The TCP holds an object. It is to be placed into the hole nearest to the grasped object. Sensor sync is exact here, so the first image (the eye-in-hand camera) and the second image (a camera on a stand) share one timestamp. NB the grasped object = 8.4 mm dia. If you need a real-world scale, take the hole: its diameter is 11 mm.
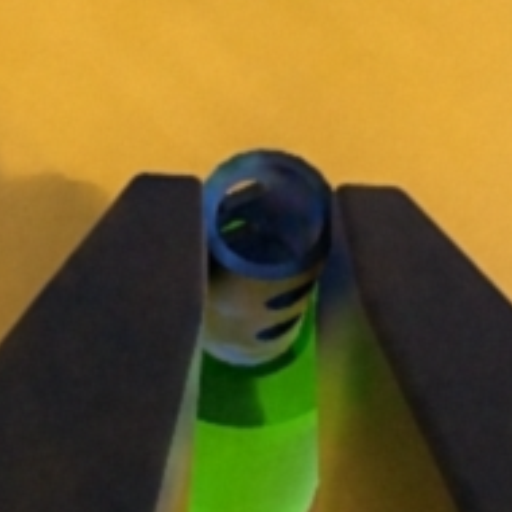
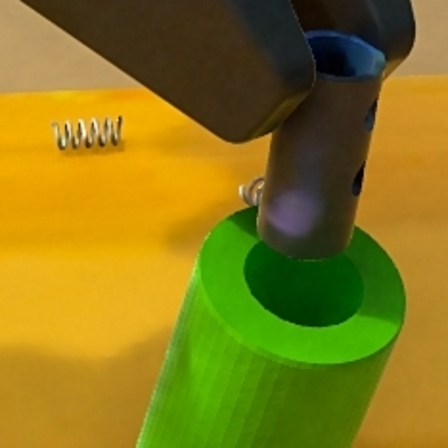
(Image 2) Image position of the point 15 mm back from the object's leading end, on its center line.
[330, 86]
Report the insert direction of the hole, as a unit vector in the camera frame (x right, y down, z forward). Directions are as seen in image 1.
[-0.08, 0.51, 0.86]
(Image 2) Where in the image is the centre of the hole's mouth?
[304, 278]
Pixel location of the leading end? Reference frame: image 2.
[303, 232]
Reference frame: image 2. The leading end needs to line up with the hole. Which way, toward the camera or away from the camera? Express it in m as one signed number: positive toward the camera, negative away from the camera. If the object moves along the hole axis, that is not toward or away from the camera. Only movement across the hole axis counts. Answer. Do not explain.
+0.001
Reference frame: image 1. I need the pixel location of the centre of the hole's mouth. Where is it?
[242, 312]
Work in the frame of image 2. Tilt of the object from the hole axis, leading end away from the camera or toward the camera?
Toward
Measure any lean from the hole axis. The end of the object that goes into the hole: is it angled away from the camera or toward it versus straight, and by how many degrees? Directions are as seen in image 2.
Toward the camera, 5°
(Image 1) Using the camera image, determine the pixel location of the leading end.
[243, 310]
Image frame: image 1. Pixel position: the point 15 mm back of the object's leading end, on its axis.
[263, 232]
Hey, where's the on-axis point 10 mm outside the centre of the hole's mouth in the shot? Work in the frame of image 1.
[251, 244]
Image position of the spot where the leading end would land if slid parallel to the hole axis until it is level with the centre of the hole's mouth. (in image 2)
[292, 264]
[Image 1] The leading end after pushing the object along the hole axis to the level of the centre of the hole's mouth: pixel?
[240, 334]
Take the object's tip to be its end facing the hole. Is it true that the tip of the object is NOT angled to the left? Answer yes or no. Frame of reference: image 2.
yes
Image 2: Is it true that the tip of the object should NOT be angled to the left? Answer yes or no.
no
